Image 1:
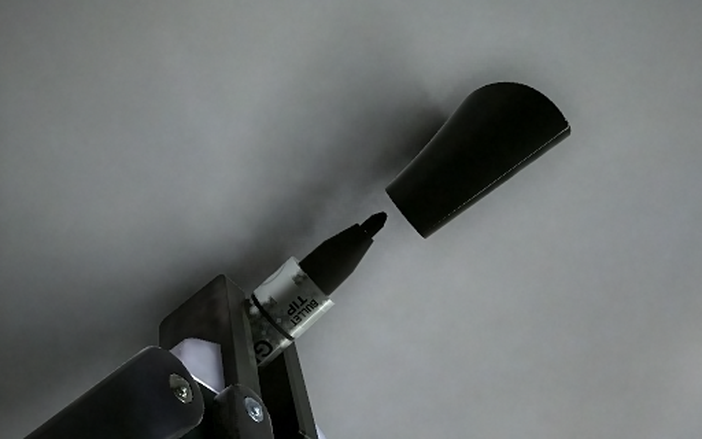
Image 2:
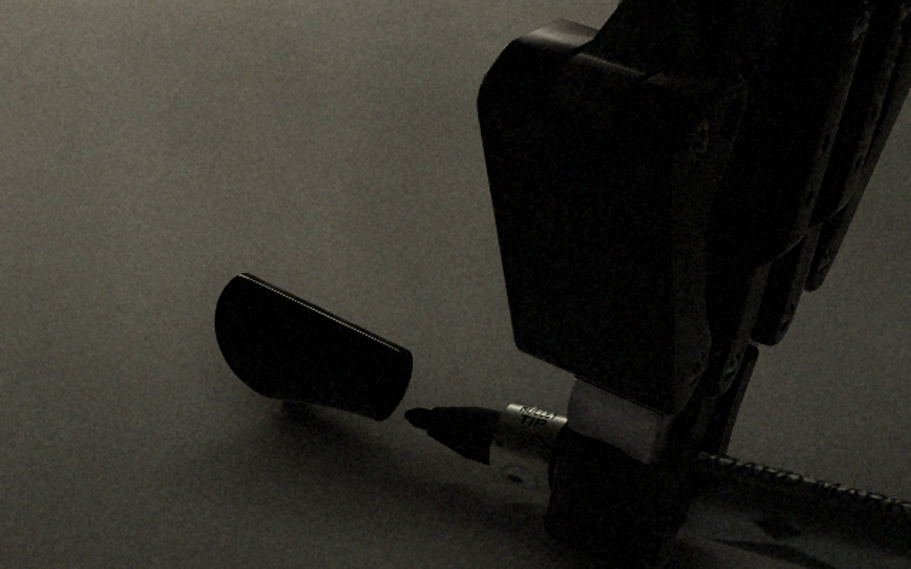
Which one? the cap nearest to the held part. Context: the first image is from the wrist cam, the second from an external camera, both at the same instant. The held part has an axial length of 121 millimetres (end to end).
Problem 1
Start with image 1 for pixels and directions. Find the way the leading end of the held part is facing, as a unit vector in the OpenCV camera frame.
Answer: [0.74, -0.67, 0.03]
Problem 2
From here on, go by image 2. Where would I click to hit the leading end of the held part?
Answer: (405, 413)
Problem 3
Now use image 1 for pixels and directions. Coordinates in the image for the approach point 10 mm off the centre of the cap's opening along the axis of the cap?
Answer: (372, 239)
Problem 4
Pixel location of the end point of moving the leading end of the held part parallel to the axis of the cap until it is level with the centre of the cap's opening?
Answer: (398, 202)
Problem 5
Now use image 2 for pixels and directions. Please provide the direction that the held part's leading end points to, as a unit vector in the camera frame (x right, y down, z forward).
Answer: [-0.85, -0.18, 0.49]
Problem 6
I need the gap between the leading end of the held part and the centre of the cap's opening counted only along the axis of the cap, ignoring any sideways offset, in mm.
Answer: 3.9 mm
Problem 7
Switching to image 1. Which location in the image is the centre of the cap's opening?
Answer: (405, 213)
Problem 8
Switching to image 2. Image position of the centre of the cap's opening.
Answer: (392, 385)
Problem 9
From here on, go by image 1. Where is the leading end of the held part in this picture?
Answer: (386, 213)
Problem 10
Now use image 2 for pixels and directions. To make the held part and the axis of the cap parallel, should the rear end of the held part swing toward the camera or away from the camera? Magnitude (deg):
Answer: Away, 9 deg
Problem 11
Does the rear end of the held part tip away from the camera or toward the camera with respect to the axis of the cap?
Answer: Toward
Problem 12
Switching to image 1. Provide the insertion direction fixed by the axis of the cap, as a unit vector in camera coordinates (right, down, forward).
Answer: [0.77, -0.62, -0.16]
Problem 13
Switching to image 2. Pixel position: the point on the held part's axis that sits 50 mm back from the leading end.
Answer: (636, 475)
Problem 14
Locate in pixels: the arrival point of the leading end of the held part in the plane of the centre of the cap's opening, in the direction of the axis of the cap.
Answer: (388, 406)
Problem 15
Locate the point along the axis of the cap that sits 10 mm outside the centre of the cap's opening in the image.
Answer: (435, 404)
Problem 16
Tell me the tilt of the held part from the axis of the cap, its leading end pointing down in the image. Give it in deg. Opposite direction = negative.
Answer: 8
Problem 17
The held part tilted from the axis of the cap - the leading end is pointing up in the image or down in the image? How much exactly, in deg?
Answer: Down, 8 deg
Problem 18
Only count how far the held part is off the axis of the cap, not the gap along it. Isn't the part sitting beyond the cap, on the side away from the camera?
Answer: Yes
